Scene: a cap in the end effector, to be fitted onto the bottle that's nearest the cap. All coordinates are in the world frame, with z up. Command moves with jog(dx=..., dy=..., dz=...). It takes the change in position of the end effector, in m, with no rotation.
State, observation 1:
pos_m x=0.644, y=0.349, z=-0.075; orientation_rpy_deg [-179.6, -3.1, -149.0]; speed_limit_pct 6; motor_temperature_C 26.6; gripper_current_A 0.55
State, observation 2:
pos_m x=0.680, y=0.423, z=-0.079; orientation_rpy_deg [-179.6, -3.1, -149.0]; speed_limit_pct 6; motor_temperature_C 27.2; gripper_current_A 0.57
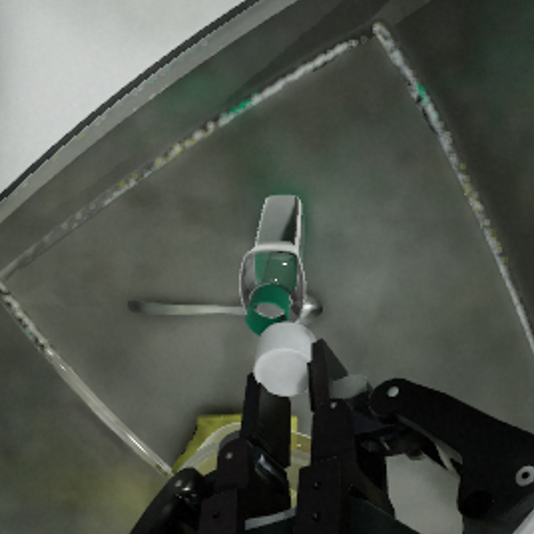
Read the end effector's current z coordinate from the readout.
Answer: -0.079
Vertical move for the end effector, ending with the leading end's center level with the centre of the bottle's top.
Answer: jog(dx=0.000, dy=0.000, dz=-0.029)
